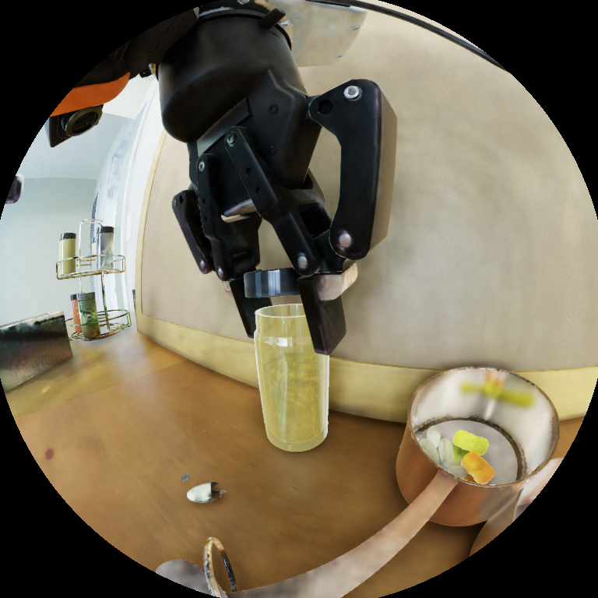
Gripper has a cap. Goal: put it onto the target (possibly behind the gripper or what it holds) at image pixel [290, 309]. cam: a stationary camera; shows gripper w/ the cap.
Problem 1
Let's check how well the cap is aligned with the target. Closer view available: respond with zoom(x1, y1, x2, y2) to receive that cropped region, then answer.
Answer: zoom(210, 230, 340, 360)
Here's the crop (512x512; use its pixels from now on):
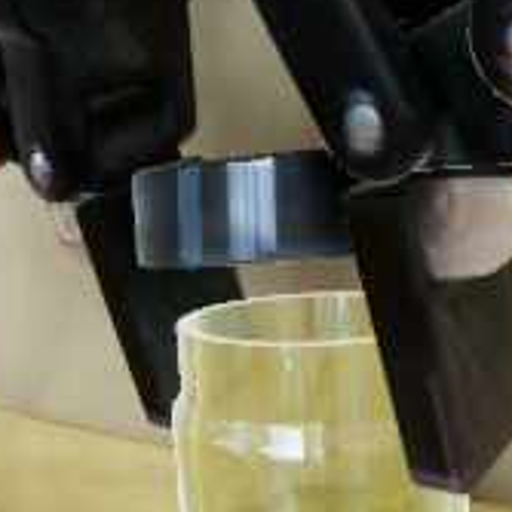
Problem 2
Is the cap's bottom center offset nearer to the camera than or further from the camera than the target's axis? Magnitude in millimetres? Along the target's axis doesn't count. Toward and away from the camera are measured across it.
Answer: Can't tell exactly from this view: probably between 10.0 mm nearer and 0.0 mm. A closer look or another angle would help.
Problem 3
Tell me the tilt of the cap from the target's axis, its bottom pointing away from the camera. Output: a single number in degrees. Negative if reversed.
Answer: -3
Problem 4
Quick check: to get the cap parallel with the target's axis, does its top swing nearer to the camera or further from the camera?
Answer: nearer
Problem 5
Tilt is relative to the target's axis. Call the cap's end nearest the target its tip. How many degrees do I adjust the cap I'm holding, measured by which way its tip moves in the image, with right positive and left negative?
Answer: -2°
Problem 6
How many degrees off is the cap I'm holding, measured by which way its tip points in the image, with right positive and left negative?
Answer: 2°
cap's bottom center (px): (303, 250)
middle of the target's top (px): (316, 315)
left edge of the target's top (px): (177, 321)
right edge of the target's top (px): (455, 308)
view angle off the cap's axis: 87°
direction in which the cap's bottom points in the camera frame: [0.07, 0.99, 0.08]
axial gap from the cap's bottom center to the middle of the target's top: 9.2 mm
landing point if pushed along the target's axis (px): (306, 317)
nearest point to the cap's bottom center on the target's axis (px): (313, 248)
